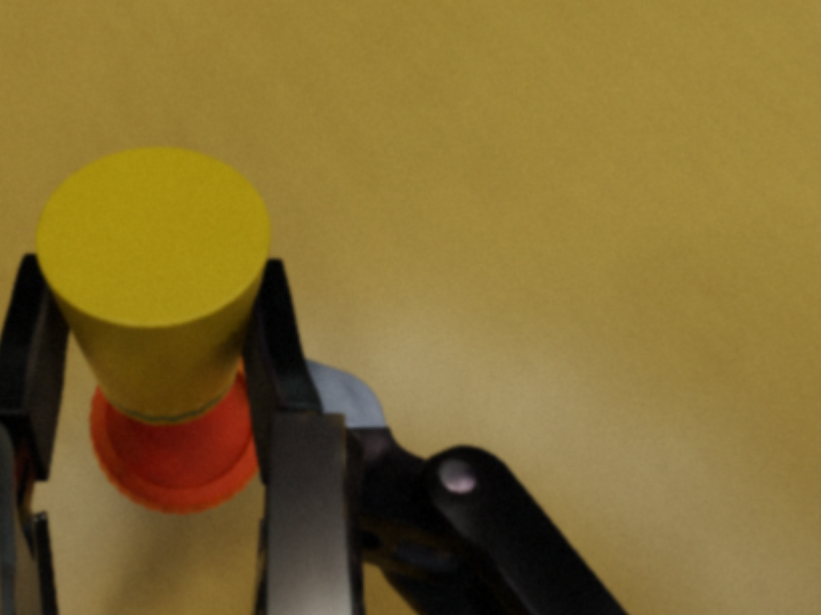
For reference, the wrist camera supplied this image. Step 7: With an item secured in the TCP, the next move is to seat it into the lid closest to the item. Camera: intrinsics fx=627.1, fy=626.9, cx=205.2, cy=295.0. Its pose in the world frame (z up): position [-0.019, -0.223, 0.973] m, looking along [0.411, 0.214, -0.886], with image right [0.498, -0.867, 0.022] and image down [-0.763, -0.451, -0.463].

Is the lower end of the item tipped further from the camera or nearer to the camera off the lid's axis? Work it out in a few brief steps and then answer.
If it were straight, the item would be seen about 22° from end-on
It's seen about 29° from end-on
Its upper end leans 29 - 22 = 7° further from the camera, so its lower end points nearer to the camera
=> Nearer
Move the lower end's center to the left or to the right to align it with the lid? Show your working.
Lower end at (166, 359), lid at (180, 412)
Gap along the axis ≈ 20.3 mm
Pushed straight in, it lands at (169, 387)
Its miss has a component of 9.8 px to the left
Scale that way ≈ 3.74 px/mm
Offset = 9.8 / 3.74 = 2.6 mm
=> Right
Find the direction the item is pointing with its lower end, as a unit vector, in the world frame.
[-0.10, -0.08, -0.99]
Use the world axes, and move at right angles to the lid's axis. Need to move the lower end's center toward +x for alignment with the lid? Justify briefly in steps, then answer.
Move to the right ≈ 2.6 mm, along [0.57, -0.82, 0.00]
Move further from the camera ≈ -7.1 mm, along [0.82, 0.57, 0.00]
x: 2.6 × 0.57 + -7.1 × 0.82 = -4.3 mm
=> No
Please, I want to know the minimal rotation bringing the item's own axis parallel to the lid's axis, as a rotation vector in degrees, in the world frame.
[4, -6, 0]
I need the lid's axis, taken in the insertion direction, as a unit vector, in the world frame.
[0.00, 0.00, -1.00]
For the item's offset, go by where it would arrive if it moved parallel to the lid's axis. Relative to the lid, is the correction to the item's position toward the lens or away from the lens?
Toward the lens
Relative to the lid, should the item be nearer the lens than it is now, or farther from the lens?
Nearer
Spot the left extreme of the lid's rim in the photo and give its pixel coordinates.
(106, 417)
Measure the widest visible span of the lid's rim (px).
147
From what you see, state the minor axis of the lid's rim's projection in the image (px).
140
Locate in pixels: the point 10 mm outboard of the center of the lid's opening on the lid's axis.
(180, 400)
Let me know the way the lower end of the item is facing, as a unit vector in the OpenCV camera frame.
[0.00, 0.57, 0.82]
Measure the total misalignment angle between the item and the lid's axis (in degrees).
7
